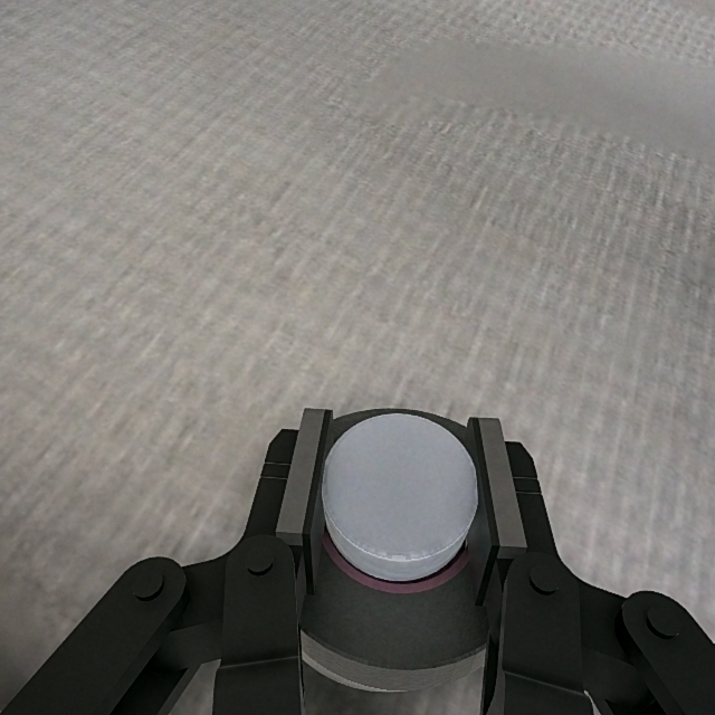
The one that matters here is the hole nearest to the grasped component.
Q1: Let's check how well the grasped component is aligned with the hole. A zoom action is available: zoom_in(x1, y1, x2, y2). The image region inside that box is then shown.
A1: zoom_in(300, 390, 550, 640)
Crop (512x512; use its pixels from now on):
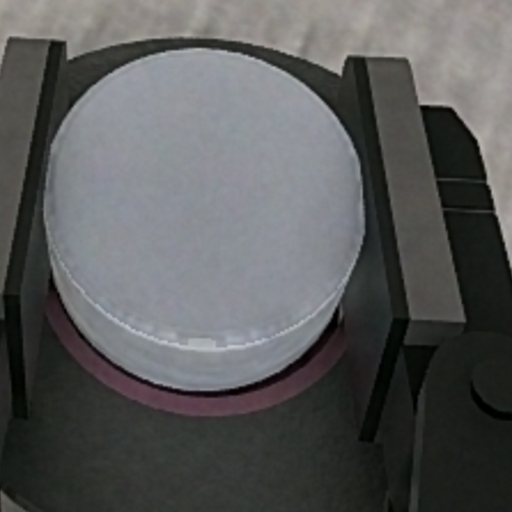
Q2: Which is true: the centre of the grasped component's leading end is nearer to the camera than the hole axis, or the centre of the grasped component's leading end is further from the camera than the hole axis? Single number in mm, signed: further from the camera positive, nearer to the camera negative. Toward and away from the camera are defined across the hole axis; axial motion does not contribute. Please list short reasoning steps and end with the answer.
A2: Leading end at (197, 242), hole at (200, 251)
Gap along the axis ≈ 3.0 mm
Pushed straight in, it lands at (195, 255)
Its miss has a component of 4.4 px nearer to the camera
Scale that way ≈ 7.33 px/mm
Offset = 4.4 / 7.33 = 0.6 mm
Answer: -0.6
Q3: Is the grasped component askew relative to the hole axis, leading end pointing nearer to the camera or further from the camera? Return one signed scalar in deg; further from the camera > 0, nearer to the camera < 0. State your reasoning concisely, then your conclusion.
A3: If it were straight, the grasped component would be seen about 32° from end-on
It's seen about 22° from end-on
Its tail end leans 32 - 22 = 10° nearer to the camera, so its leading end points further from the camera
Answer: 10
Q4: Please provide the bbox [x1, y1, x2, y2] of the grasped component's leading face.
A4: [50, 111, 343, 394]
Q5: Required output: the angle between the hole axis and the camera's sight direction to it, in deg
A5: 32
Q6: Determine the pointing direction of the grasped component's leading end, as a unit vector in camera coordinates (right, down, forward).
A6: [0.01, 0.60, 0.80]
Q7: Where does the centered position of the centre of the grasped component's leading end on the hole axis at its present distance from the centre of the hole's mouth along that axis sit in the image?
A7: (201, 238)
